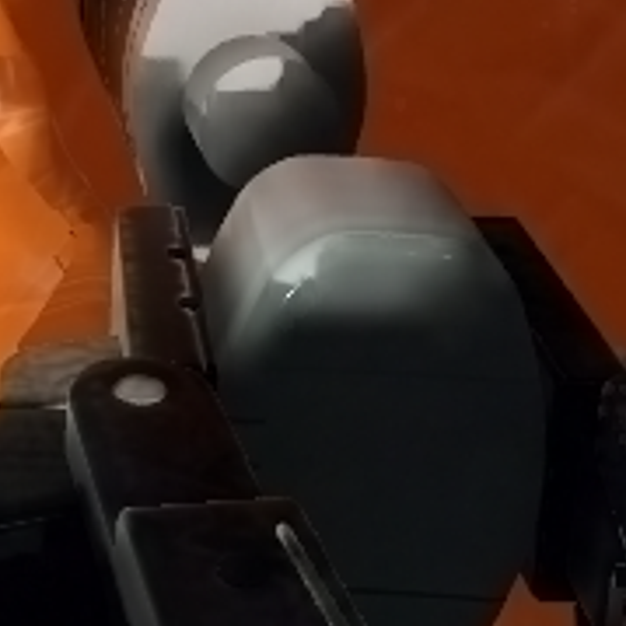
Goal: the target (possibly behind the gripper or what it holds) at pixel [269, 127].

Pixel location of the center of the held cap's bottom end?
(331, 371)

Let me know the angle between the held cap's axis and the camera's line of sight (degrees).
28.9°

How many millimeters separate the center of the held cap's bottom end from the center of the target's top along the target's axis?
41.8 mm

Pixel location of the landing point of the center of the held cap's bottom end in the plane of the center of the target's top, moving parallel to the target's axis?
(247, 223)

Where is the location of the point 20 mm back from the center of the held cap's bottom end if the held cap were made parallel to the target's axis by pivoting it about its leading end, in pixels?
(389, 474)

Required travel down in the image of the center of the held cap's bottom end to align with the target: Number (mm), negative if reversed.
-12.5

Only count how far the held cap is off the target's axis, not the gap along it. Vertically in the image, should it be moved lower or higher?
Higher

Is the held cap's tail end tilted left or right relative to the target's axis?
Left

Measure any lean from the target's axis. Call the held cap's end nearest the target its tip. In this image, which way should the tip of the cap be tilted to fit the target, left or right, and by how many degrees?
Left, 4.3 degrees

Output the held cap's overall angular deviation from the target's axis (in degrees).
4.6°

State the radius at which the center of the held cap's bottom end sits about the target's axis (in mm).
12.7 mm
